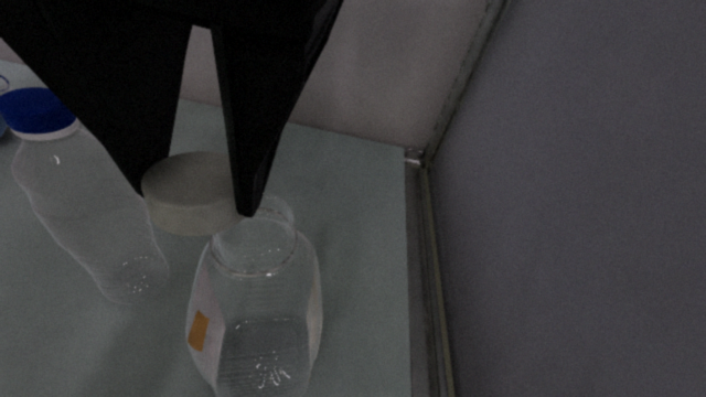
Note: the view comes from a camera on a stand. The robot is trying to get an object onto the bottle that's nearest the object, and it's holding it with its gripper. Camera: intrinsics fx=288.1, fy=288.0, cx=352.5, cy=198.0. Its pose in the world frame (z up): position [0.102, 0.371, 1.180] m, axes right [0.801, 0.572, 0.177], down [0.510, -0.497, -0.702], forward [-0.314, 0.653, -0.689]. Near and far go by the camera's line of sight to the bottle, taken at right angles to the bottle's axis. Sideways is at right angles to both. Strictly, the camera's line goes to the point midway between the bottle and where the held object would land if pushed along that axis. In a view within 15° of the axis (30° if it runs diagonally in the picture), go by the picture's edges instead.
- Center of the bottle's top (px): [253, 217]
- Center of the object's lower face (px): [204, 202]
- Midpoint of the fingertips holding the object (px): [209, 185]
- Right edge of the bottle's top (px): [292, 210]
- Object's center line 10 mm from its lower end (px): [201, 185]
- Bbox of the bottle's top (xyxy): [210, 190, 293, 250]
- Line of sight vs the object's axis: 50.4 degrees
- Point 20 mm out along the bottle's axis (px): [250, 187]
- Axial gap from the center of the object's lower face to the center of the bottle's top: 2.9 mm
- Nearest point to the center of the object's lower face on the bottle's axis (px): [253, 213]
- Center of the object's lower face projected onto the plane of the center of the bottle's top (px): [205, 207]
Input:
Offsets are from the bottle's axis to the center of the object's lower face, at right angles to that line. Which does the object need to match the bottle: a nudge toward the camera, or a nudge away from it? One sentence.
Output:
It needs a nudge toward the camera.
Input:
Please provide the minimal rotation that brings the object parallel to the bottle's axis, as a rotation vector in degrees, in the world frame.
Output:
[5, 3, 0]
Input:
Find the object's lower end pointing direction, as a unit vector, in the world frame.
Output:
[0.05, -0.09, -0.99]
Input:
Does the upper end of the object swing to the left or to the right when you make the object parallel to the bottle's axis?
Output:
Left
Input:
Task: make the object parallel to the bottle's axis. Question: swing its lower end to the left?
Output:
No
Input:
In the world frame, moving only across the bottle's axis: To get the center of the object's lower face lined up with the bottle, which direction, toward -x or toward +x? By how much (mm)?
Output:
+x, 20.6 mm
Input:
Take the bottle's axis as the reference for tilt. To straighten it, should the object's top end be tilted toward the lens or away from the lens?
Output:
Toward the lens, 5.2 degrees.
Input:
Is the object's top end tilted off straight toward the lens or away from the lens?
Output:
Away from the lens, 5.2 degrees.
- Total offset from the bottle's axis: 23.3 mm
